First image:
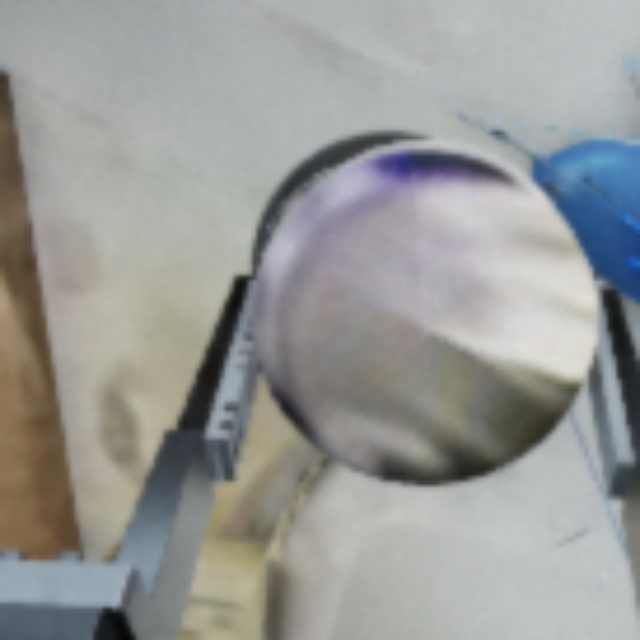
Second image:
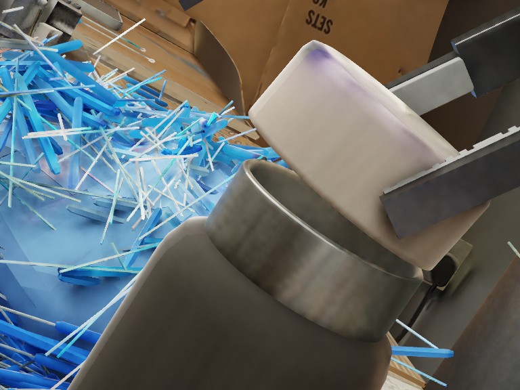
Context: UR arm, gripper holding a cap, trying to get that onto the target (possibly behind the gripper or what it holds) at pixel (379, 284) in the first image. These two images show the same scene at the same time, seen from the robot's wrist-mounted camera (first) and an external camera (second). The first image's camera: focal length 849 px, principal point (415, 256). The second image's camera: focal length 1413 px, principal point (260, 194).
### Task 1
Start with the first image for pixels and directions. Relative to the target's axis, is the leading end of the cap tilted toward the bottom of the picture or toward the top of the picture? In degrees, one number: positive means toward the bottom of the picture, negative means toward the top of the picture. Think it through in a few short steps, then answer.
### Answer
Leading end at (427, 292)
20 mm back along its center line: (423, 318)
If it were straight, that would be at (425, 305)
The difference has a component of 13.3 px toward the bottom of the picture
At about 4.93 px/mm, that's 13.3 / 4.93 = 2.7 mm
Its tail end leans asin(2.7 / 20) = 8° that way, so its leading end points toward the top of the picture
Answer: -8

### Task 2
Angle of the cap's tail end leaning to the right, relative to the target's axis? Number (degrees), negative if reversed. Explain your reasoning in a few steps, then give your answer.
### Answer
Leading end at (427, 292)
20 mm back along its center line: (423, 318)
If it were straight, that would be at (425, 305)
The difference has a component of 1.9 px to the left
At about 4.98 px/mm, that's 1.9 / 4.98 = 0.4 mm
Its tail end leans asin(0.4 / 20) = 1° that way, so its leading end points to the right
Answer: -1

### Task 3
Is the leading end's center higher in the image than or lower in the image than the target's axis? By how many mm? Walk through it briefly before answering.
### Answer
Leading end at (427, 292), target at (379, 284)
Gap along the axis ≈ 5.6 mm
Pushed straight on, it lands at (427, 289)
Its miss has a component of 5.3 px toward the bottom of the picture
Scale that way ≈ 4.3 px/mm
Offset = 5.3 / 4.3 = 1.2 mm
Answer: lower, 1.2 mm

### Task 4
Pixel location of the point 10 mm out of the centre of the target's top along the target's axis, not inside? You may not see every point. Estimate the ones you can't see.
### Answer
(376, 289)

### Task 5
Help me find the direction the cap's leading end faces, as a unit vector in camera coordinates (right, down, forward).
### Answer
[0.05, -0.22, 0.97]

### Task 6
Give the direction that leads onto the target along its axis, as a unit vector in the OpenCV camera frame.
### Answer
[0.03, -0.09, 1.00]

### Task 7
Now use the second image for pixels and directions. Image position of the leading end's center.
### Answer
(341, 188)

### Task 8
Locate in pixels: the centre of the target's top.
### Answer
(335, 217)

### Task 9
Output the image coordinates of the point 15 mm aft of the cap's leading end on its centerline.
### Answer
(375, 148)

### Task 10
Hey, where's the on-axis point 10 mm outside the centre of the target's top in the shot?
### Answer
(354, 187)

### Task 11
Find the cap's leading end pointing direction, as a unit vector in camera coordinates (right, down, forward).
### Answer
[-0.64, 0.75, 0.19]

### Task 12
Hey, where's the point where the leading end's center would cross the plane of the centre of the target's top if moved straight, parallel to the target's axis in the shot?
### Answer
(330, 204)

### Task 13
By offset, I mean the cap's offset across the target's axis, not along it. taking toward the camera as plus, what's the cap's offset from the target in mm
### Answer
-10.7 mm

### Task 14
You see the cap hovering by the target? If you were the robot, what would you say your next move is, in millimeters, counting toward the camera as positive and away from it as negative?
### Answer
+10.7 mm
